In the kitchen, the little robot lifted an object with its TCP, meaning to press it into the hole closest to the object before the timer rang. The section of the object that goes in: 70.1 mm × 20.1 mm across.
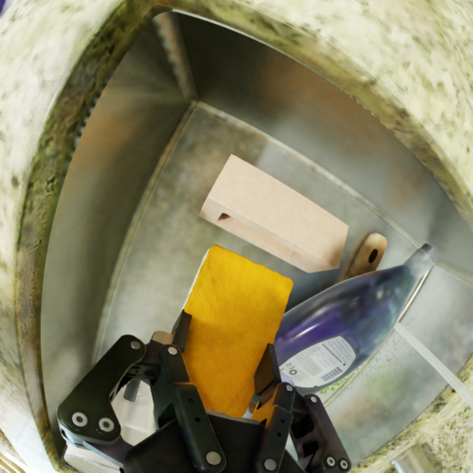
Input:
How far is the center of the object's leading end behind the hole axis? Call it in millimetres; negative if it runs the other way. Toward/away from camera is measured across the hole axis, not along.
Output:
-2
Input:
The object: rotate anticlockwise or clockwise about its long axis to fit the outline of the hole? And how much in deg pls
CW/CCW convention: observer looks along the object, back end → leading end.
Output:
2 degrees anticlockwise
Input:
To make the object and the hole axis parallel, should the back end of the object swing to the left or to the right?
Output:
Left
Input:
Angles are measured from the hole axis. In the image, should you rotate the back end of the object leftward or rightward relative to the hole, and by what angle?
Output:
Leftward, 2°
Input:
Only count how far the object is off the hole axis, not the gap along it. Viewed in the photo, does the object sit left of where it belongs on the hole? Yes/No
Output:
No
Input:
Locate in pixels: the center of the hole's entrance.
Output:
(259, 237)
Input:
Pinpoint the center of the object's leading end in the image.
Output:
(252, 263)
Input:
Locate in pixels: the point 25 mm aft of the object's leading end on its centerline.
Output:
(240, 294)
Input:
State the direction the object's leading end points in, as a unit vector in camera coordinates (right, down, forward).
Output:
[0.35, -0.87, 0.34]
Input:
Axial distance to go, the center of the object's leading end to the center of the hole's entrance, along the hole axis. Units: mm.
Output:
22 mm
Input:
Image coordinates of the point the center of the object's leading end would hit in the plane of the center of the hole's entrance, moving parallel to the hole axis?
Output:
(262, 238)
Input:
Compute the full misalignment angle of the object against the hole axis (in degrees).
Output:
2
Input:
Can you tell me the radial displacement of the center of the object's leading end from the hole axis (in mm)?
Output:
3
